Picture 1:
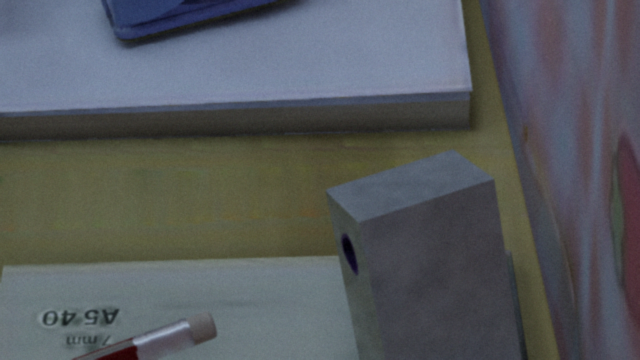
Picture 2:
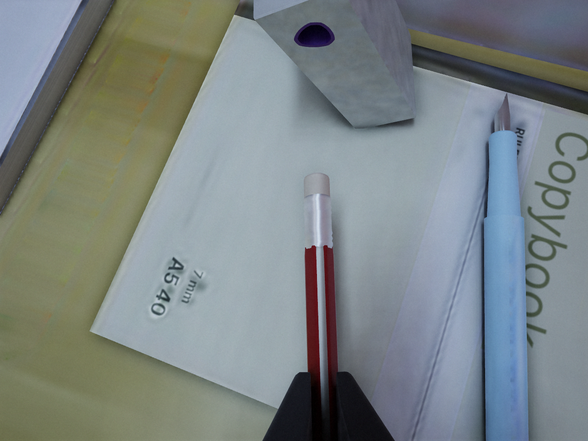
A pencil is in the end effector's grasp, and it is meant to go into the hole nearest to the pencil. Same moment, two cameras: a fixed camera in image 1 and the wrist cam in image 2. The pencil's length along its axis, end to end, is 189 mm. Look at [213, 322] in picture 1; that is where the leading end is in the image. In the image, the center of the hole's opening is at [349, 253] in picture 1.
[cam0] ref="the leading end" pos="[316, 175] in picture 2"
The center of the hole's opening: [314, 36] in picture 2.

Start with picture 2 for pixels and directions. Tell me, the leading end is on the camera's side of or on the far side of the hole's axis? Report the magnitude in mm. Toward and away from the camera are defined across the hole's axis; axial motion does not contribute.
8.9 mm to the far side
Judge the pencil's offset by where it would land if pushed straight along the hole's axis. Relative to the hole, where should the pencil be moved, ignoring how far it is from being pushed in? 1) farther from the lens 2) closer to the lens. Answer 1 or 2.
2
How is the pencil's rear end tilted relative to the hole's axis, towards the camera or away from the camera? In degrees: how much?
1° away
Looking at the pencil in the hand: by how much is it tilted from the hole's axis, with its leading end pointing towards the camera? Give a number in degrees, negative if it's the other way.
1
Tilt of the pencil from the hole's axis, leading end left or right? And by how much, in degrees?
1° left
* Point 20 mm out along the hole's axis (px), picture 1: [270, 279]
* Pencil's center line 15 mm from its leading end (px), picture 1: [152, 344]
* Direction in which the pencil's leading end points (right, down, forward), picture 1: [0.92, -0.32, 0.23]
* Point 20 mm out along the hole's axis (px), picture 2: [315, 107]
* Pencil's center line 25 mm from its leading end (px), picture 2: [319, 271]
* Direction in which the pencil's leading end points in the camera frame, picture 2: [-0.02, -0.98, 0.20]
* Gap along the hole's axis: 34.7 mm
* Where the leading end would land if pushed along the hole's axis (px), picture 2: [314, 56]
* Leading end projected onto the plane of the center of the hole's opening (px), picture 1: [350, 277]
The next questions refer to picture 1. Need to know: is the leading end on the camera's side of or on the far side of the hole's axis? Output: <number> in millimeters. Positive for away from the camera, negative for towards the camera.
7.0
